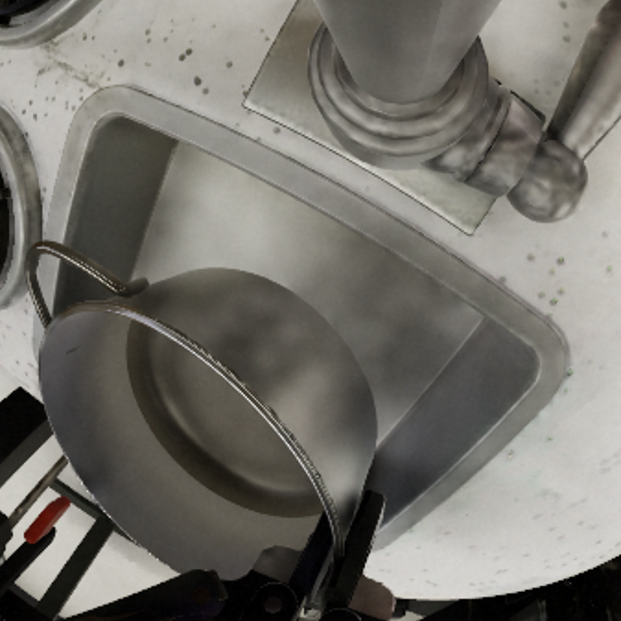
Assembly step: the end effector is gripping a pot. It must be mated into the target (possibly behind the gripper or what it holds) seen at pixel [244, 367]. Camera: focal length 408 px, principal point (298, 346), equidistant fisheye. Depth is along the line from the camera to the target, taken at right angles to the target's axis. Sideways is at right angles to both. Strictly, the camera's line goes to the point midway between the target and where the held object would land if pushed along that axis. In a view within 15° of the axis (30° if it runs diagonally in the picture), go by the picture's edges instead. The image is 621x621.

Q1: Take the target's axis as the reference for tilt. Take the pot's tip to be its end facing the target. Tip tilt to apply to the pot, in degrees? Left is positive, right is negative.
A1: +10°

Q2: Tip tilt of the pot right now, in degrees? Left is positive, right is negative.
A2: -10°

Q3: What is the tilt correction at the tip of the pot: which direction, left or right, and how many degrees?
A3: Left, 10°

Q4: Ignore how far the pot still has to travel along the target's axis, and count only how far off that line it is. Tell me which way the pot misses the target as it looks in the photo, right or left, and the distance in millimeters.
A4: Right, 8.4 millimeters

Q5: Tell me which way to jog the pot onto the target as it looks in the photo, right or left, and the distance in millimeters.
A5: Left, 8.4 millimeters

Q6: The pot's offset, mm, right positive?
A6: 8.4 mm
